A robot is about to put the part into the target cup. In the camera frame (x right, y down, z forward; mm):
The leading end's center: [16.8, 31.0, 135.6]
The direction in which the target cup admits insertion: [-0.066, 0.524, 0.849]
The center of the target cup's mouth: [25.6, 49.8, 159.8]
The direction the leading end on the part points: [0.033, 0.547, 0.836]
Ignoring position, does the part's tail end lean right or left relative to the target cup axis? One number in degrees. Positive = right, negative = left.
-5.7
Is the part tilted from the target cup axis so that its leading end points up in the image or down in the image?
Down
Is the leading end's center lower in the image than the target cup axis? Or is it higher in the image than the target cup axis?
Higher
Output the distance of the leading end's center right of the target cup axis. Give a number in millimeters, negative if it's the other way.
-11
